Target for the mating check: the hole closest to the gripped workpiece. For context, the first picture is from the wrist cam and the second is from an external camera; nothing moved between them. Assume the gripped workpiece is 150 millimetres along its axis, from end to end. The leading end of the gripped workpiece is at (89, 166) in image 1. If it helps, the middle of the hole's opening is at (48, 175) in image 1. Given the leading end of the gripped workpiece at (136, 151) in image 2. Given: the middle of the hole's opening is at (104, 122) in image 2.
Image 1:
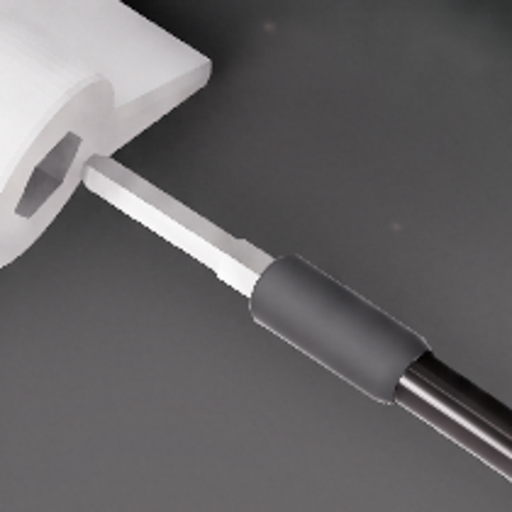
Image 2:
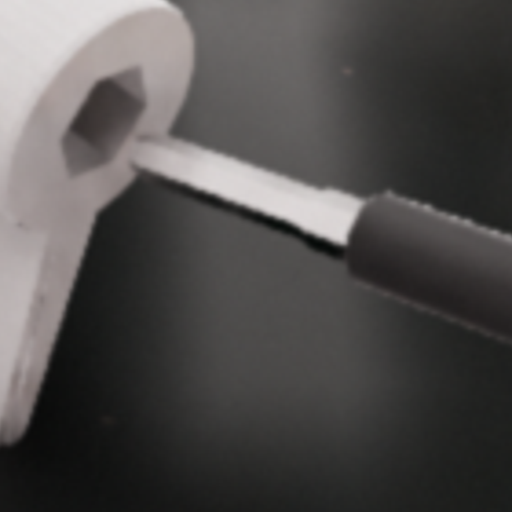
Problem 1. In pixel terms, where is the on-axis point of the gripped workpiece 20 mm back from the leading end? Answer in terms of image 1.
(267, 286)
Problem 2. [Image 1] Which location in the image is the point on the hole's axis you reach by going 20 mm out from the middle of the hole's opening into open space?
(245, 297)
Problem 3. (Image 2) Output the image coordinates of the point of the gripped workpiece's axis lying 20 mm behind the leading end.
(359, 234)
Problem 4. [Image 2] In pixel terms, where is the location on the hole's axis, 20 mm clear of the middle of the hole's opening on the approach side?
(302, 266)
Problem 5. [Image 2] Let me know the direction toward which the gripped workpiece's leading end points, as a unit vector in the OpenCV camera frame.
[-0.87, -0.33, 0.36]
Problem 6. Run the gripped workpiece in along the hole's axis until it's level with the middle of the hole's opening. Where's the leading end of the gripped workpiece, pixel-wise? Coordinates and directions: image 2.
(115, 135)
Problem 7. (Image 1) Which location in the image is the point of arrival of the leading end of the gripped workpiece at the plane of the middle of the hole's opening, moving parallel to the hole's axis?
(66, 152)
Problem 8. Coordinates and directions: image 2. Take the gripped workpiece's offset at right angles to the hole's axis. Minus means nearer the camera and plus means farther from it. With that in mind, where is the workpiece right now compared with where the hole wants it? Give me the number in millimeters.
+2.7 mm
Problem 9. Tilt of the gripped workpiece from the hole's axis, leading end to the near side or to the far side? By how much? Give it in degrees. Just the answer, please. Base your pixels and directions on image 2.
4 degrees to the far side
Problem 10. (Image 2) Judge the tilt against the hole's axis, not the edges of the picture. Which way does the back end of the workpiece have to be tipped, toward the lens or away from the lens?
Away from the lens
